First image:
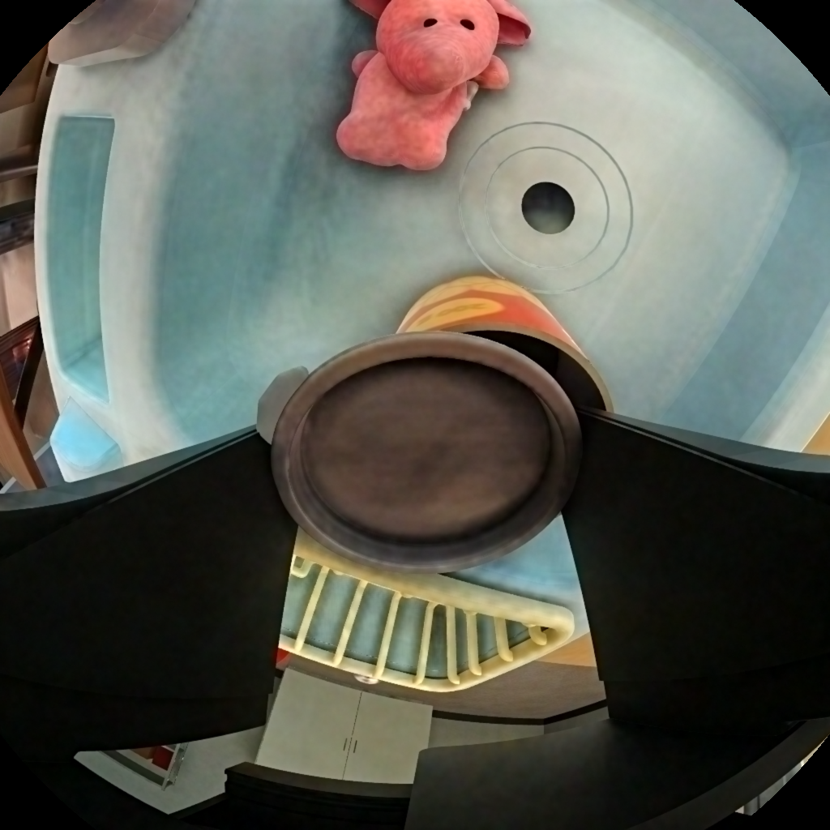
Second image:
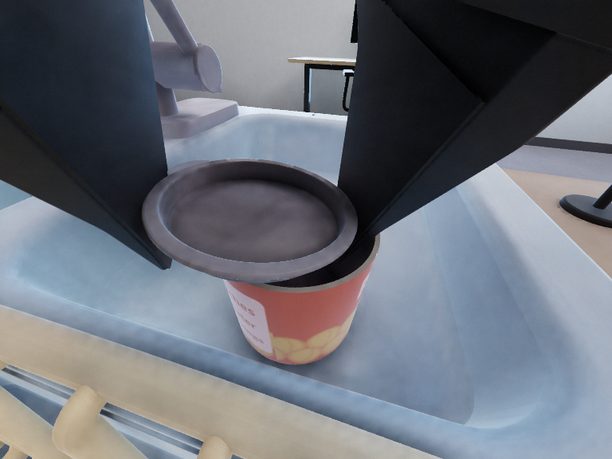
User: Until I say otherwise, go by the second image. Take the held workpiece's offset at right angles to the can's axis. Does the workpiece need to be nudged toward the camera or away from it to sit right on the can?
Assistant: Away from it

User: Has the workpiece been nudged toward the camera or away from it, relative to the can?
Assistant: Toward it

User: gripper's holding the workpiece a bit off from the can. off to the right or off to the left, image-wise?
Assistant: to the left

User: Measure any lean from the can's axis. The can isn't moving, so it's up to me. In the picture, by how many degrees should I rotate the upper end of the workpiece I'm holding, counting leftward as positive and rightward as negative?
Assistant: 8°
